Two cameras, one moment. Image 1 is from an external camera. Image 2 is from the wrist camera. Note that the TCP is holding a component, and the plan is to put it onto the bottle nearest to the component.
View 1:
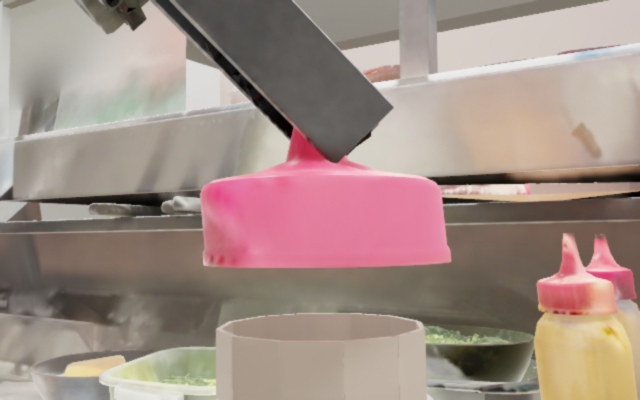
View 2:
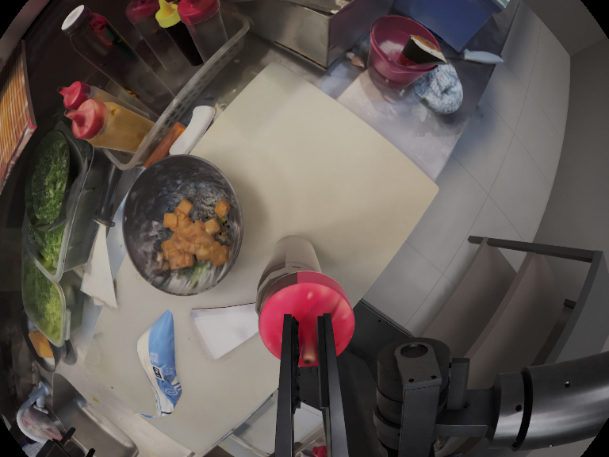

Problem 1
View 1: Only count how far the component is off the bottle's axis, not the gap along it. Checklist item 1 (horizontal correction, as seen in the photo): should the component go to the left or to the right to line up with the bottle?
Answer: Left

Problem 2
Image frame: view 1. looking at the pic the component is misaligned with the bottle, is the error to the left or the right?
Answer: to the right

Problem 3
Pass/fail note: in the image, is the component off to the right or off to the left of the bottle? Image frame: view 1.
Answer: Off to the right

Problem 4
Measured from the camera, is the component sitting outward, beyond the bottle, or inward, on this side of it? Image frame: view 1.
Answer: Inward

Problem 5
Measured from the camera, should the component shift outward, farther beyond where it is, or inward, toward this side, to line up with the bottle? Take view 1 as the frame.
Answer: Outward
